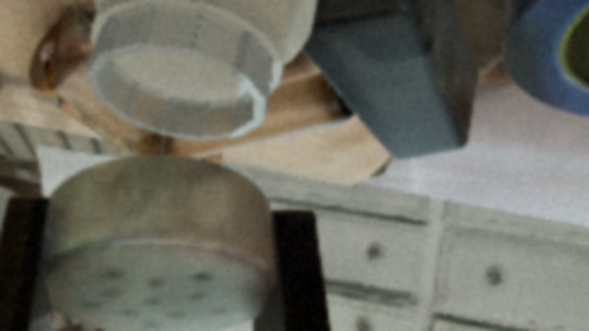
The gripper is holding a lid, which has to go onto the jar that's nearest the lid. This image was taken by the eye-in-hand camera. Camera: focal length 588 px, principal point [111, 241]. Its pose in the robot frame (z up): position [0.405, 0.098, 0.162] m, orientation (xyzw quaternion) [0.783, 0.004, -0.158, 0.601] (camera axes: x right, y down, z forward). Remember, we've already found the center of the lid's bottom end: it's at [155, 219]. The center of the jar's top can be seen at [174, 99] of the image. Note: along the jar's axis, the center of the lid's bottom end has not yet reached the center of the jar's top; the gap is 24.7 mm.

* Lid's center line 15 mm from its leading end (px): [154, 294]
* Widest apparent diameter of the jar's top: 183 px
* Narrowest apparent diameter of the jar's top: 89 px
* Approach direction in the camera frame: [0.25, -0.94, 0.23]
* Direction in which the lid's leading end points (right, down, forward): [0.06, -0.86, 0.50]
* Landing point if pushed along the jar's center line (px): [186, 100]
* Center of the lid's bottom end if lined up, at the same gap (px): [143, 217]
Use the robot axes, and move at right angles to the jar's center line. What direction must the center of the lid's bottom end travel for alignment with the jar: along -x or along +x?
-x
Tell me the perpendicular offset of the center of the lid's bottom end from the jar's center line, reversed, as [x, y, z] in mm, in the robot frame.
[-2.3, -0.1, 0.0]
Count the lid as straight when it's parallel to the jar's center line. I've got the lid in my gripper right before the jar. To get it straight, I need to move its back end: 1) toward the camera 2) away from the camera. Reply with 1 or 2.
2
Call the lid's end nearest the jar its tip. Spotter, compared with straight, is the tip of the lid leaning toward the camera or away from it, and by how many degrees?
Away from the camera, 17°
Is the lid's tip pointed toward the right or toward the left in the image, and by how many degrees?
Toward the left, 11°
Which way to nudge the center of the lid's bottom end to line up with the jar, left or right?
Left
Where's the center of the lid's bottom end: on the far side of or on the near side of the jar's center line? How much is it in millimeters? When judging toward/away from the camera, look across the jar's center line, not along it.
Near side, 1 mm
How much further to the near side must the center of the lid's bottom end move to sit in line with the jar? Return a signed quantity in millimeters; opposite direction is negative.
-1
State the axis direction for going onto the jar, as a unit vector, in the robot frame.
[0.00, 0.00, -1.00]
